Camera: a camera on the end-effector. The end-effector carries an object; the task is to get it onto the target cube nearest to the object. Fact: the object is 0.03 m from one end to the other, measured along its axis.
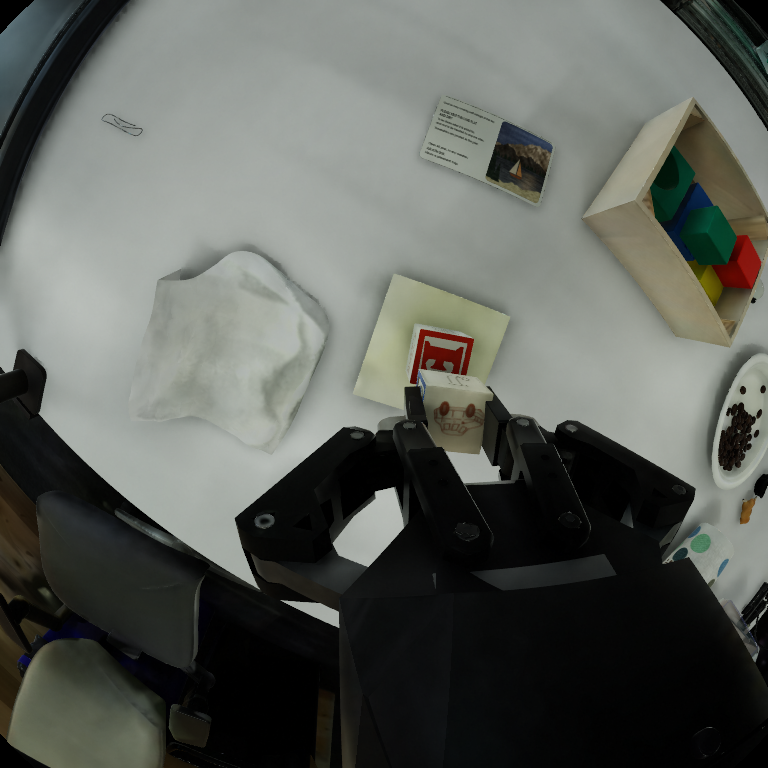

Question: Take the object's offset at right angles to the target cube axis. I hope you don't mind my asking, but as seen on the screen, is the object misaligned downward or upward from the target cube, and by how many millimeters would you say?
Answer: Downward, 19.0 mm
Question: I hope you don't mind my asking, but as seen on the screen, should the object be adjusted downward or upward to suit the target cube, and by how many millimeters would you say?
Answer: Upward, 19.0 mm
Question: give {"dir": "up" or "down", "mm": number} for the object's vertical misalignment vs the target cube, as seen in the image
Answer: {"dir": "down", "mm": 19.0}
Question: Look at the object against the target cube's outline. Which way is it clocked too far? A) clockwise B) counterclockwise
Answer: B
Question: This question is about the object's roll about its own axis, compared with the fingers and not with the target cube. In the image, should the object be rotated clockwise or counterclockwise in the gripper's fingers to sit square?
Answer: counterclockwise
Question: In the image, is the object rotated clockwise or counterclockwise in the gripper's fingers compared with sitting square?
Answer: clockwise
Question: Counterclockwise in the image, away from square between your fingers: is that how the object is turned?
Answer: No
